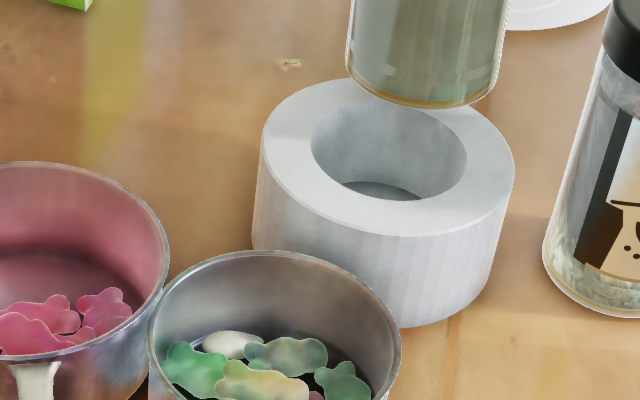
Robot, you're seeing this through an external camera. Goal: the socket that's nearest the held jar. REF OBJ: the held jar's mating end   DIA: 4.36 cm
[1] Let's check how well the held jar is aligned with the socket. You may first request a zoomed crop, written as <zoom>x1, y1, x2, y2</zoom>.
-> <zoom>240, 0, 570, 330</zoom>
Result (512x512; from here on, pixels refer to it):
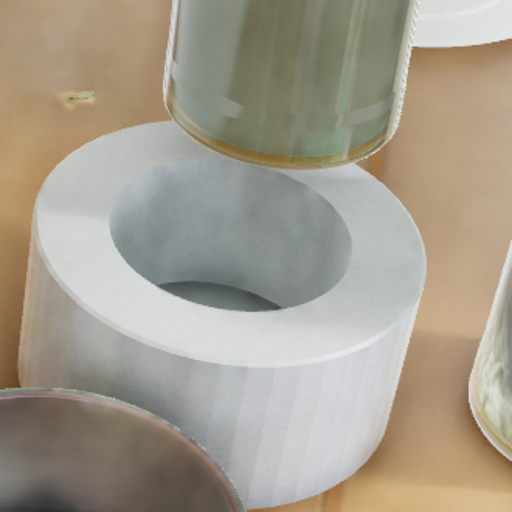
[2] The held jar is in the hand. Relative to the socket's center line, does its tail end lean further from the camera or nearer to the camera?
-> Further
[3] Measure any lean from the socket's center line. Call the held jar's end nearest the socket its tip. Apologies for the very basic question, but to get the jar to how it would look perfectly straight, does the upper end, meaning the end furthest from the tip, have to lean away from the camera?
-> No
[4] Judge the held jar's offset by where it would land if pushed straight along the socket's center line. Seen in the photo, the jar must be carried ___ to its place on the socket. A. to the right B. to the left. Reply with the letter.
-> B
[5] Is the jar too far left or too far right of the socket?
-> right
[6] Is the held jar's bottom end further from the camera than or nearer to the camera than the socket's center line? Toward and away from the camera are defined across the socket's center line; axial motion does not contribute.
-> Further
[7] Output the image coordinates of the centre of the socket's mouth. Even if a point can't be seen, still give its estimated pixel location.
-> (230, 232)
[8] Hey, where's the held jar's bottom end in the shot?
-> (279, 111)
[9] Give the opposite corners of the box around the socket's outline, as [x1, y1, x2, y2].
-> [109, 159, 351, 311]
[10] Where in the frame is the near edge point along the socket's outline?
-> (215, 308)
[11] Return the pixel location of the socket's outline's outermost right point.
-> (352, 254)
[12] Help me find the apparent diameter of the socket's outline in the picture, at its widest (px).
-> 246 px
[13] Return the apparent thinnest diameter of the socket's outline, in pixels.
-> 148 px
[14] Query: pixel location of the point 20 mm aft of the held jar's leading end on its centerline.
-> (293, 14)
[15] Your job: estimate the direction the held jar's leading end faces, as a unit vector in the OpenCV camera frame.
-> [-0.08, 0.80, 0.60]
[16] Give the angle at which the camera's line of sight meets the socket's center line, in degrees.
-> 52.9°
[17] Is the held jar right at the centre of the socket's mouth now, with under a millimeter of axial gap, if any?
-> No
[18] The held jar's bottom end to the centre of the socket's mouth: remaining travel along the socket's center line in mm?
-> 14 mm
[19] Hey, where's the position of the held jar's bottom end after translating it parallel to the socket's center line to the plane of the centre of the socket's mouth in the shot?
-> (268, 170)
